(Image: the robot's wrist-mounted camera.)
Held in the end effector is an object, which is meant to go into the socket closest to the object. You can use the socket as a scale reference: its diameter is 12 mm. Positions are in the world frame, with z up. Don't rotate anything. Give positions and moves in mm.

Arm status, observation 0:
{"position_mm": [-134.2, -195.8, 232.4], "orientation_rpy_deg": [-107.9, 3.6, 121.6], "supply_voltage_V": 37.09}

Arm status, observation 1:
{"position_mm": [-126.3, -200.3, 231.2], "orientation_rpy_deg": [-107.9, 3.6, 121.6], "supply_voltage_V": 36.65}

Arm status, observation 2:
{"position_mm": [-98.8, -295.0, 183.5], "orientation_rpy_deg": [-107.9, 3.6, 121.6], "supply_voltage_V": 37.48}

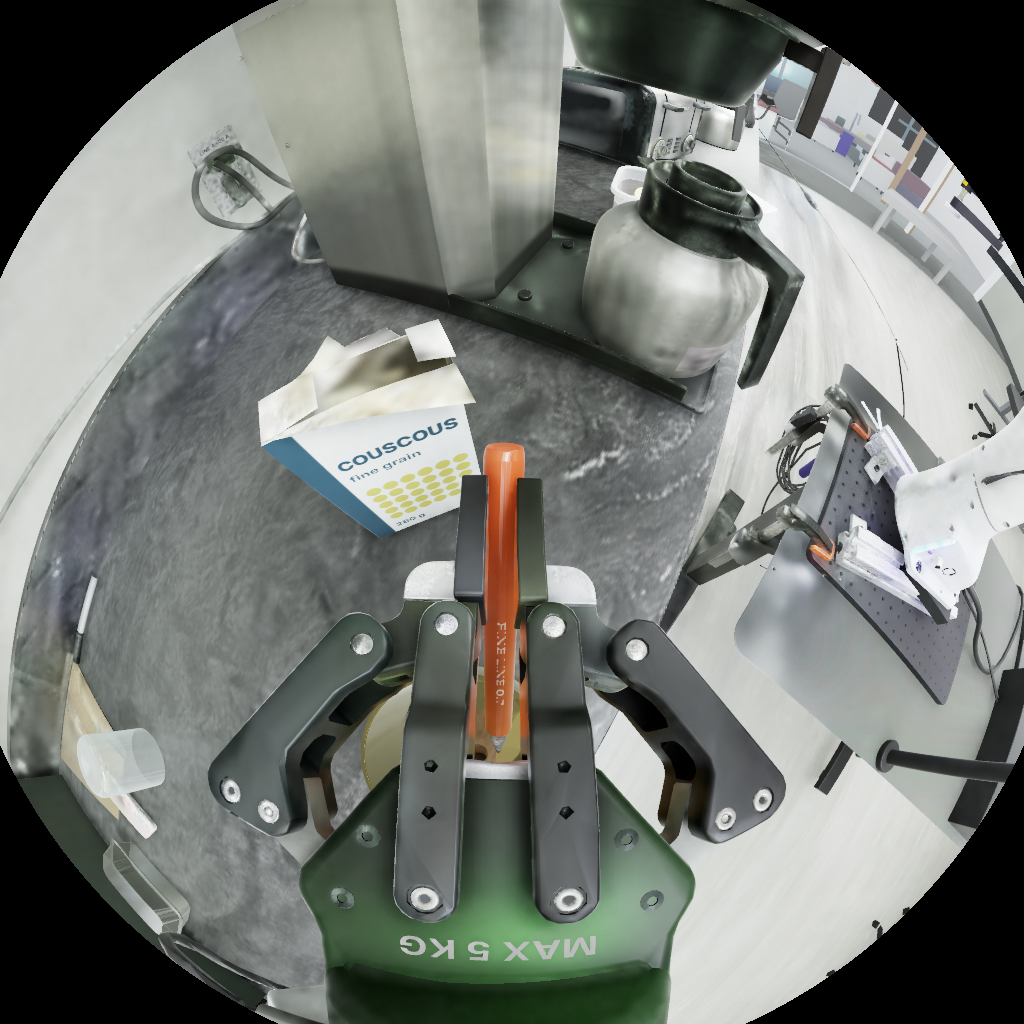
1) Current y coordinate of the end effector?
-295.0 mm
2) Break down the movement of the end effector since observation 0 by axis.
[35.4, -99.2, -48.9]
